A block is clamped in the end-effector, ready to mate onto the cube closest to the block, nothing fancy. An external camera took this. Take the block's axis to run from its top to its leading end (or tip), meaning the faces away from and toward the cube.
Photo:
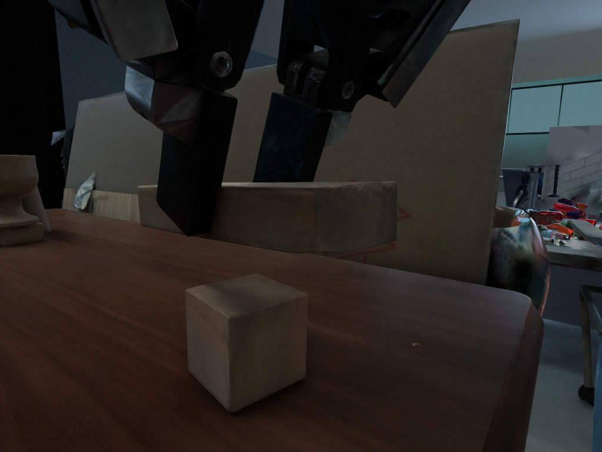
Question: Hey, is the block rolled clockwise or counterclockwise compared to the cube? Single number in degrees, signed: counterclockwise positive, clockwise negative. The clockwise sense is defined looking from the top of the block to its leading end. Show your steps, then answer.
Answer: Across its leading end, its midline runs from (201, 239) to (280, 226)
Matched to the cube, that would run from (199, 238) to (282, 226)
So it's rolled about 3° counterclockwise
=> 3

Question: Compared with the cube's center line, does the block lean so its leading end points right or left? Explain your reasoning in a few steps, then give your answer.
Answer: Leading end at (244, 232)
10 mm back along its center line: (242, 199)
If it were straight, that would be at (244, 199)
The difference has a component of 1.3 px left
At about 3.34 px/mm, that's 1.3 / 3.34 = 0.4 mm
Its top leans asin(0.4 / 10) = 2° that way, so its leading end points right
=> right

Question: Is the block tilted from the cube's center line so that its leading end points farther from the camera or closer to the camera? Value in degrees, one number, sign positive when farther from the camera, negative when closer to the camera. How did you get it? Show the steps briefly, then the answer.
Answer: If it were straight, the block would be seen about 79° from end-on
It's seen about 81° from end-on
Its top leans 81 - 79 = 2° farther from the camera, so its leading end points closer to the camera
=> -2
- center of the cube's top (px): (245, 290)
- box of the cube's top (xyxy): [183, 272, 309, 317]
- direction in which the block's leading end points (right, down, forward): [0.03, 0.99, 0.14]
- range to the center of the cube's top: 12.2 cm
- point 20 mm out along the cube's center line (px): (244, 228)
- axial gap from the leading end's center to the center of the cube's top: 19.1 mm
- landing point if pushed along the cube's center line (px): (245, 291)
